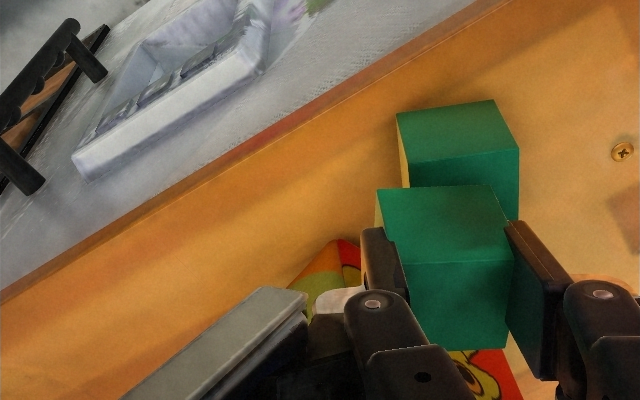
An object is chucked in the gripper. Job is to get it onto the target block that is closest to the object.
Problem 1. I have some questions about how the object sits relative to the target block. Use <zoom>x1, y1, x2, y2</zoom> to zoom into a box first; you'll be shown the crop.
<zoom>300, 70, 630, 400</zoom>
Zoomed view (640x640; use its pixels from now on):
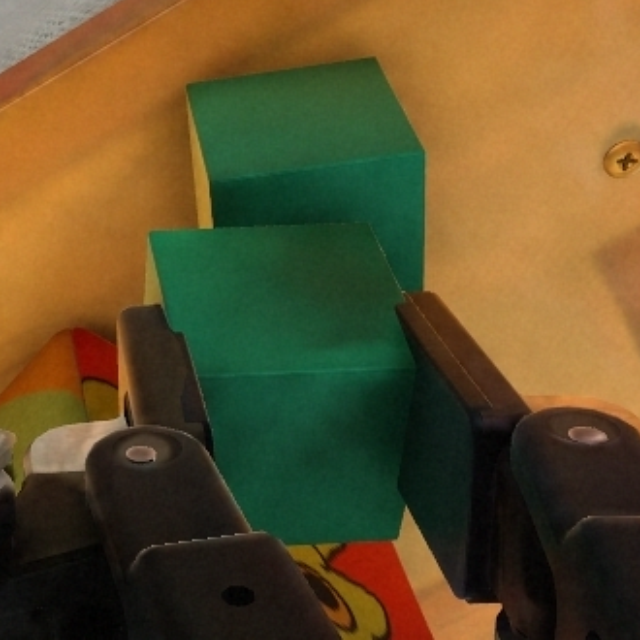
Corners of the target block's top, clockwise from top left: (207, 180), (428, 149), (425, 323), (223, 350)
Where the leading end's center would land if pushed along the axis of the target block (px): (240, 277)
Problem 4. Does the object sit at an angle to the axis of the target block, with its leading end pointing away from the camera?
No
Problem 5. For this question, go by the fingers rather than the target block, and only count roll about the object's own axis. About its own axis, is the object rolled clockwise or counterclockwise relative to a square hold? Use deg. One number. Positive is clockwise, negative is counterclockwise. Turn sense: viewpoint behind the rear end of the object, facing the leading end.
2
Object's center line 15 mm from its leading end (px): (271, 385)
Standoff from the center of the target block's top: 8.3 mm
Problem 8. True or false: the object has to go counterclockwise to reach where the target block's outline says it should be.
True.
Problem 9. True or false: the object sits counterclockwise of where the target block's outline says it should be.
False.
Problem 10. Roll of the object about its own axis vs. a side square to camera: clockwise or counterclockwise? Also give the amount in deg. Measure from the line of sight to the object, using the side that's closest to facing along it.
18 deg clockwise
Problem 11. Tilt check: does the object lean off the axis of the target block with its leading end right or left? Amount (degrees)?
2 deg left
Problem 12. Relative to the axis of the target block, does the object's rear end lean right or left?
Right
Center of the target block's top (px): (320, 254)
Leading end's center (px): (249, 312)
